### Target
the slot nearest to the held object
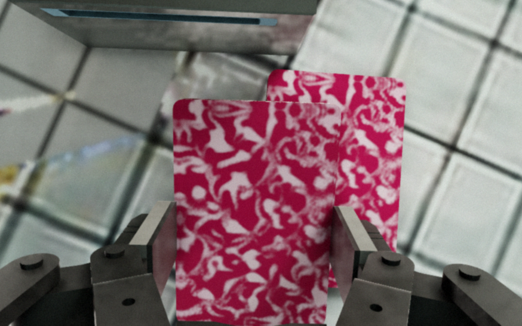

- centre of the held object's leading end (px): (258, 100)
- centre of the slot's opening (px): (162, 17)
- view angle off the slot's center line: 74°
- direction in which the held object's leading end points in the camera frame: [0.04, -0.98, -0.22]
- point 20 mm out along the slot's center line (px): (159, 82)
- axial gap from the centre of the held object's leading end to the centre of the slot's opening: 23 mm
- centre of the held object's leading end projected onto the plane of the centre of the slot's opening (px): (260, 35)
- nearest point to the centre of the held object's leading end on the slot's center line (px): (159, 90)
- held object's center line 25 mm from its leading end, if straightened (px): (255, 172)

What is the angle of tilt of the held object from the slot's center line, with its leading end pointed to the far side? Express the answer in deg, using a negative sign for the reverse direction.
-14

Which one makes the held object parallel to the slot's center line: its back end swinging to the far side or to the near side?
near side

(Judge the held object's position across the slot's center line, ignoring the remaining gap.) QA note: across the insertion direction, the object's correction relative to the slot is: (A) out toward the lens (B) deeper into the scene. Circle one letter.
A

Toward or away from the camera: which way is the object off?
Away from the camera

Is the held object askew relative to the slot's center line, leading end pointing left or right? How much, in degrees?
left, 2°

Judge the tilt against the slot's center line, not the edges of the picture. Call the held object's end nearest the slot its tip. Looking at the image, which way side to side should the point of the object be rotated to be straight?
Right
